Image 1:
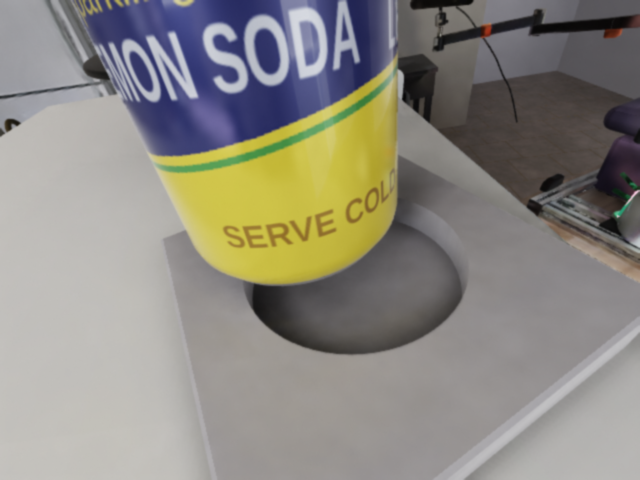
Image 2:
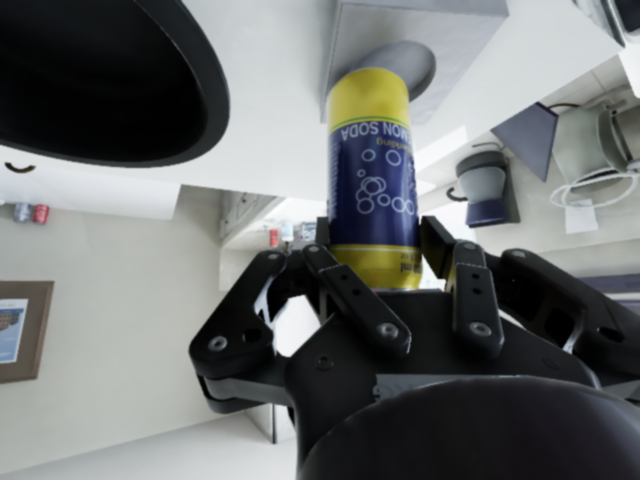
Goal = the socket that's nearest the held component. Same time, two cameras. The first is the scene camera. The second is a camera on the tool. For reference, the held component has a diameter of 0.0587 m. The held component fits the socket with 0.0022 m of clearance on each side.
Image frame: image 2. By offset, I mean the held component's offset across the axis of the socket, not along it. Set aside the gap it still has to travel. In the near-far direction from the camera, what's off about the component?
It's too far from the camera.
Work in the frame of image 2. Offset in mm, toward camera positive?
-2.3 mm
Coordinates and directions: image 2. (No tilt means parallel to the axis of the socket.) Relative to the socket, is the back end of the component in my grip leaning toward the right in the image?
No
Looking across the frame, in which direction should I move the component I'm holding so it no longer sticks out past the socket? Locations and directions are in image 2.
To the right.
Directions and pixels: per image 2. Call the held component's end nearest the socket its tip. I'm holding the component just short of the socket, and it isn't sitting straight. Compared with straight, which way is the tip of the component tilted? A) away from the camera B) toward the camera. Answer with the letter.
A
